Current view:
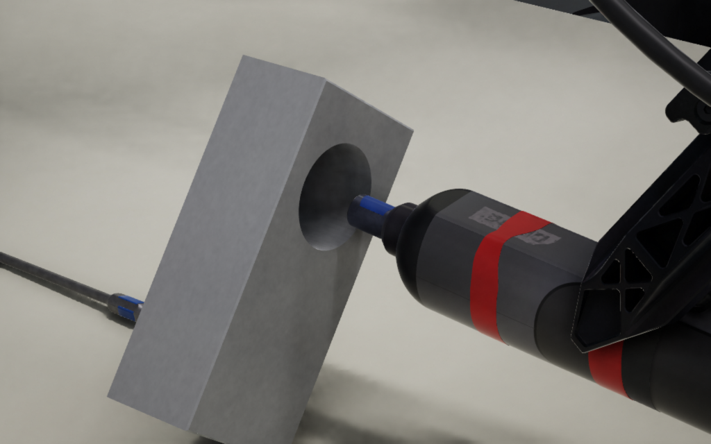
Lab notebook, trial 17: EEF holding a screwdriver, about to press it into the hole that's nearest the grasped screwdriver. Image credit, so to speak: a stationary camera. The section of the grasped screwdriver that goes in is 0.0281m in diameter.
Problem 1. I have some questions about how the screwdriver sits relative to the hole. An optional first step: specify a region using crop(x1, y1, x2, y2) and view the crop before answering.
crop(180, 0, 620, 440)
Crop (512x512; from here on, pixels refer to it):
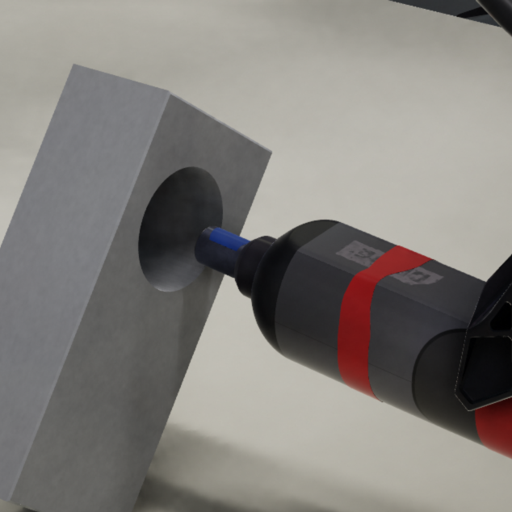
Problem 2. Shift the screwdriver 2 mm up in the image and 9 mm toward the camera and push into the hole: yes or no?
No. Tilt the screwdriver's rear end 4° up in the image and 3° toward the camera, pivoting on its leading end. Then make that move, and push it straight in.
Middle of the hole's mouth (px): (181, 229)
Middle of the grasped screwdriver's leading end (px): (206, 244)
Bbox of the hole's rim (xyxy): [138, 166, 222, 291]
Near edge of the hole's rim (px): (142, 216)
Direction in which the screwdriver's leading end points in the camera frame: [-0.76, -0.33, 0.56]
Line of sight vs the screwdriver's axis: 56°
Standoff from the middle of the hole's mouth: 2 mm
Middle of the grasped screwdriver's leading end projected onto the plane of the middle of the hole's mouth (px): (200, 242)
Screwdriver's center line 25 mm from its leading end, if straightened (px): (282, 269)
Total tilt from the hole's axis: 5°
